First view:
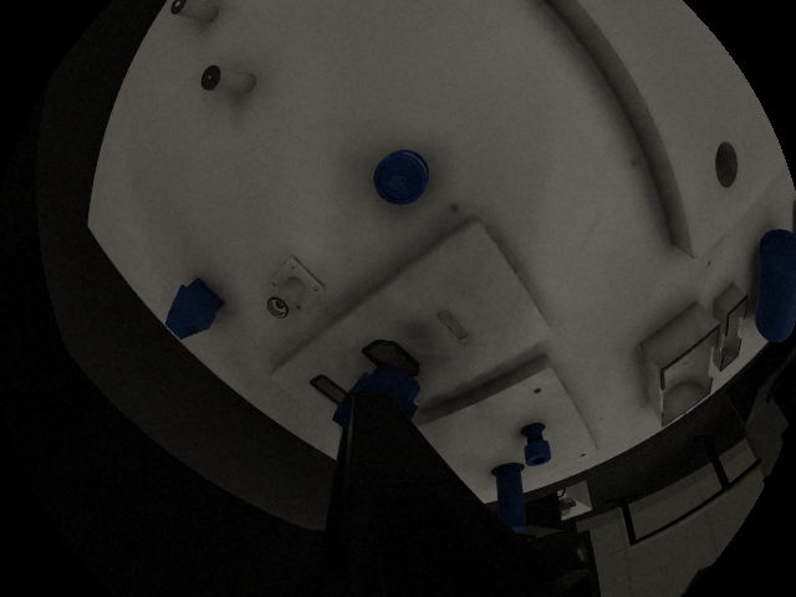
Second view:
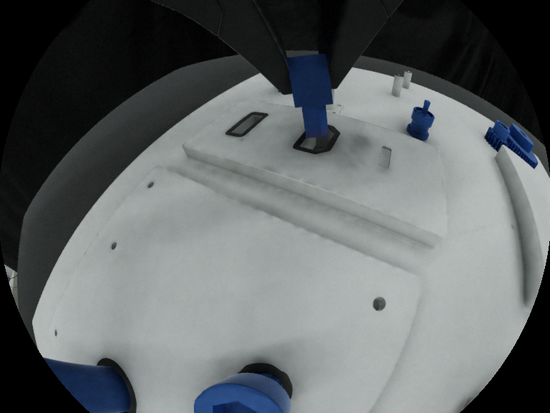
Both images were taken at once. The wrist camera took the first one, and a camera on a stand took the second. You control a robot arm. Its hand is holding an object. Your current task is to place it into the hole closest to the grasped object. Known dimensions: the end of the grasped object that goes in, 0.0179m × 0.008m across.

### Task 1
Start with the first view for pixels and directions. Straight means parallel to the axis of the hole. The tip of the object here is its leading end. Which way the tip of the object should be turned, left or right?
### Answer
It should be turned to the left.
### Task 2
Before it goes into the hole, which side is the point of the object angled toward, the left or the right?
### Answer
It's angled toward the right.
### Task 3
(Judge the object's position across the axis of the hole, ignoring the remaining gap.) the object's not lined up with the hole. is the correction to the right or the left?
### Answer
to the left
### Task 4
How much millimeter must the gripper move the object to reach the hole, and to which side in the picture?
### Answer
3.4 mm to the left
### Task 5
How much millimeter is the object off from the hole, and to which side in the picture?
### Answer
3.4 mm to the right
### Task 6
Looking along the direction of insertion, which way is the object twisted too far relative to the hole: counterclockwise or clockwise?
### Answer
counterclockwise
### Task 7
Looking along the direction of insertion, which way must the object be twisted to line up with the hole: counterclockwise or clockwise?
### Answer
clockwise
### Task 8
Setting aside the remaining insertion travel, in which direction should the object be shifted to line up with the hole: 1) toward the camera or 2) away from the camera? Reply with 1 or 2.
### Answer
1
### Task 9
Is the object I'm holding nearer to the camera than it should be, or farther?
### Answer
It's farther than it should be.
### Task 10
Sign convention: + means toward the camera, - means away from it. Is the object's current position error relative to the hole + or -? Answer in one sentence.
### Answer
The error is -.
